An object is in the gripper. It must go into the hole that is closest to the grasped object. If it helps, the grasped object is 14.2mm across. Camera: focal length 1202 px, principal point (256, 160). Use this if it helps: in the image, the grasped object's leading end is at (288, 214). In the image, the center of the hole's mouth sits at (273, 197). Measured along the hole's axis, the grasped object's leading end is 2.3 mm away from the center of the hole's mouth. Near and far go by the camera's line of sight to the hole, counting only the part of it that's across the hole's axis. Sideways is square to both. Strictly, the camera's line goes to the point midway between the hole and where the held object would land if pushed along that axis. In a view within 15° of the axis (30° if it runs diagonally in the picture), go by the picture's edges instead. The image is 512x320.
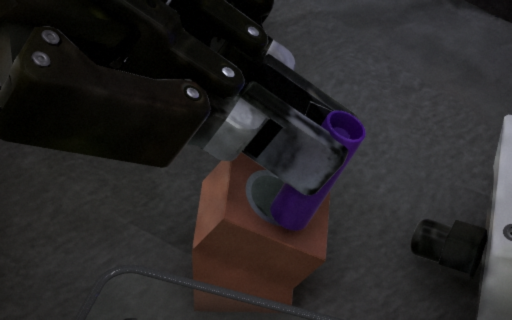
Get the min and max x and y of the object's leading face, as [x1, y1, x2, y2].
[269, 198, 307, 231]

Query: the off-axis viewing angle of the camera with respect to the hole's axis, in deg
44

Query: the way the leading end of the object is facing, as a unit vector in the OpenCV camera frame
[-0.39, 0.66, 0.64]

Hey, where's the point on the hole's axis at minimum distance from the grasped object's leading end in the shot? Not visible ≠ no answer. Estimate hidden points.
(277, 194)

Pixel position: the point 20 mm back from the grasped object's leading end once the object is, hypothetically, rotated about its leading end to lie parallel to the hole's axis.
(319, 185)

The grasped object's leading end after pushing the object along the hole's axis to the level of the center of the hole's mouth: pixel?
(285, 218)

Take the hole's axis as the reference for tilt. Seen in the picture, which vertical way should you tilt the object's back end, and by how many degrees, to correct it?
Down, 10°

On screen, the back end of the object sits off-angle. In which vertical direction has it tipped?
Up
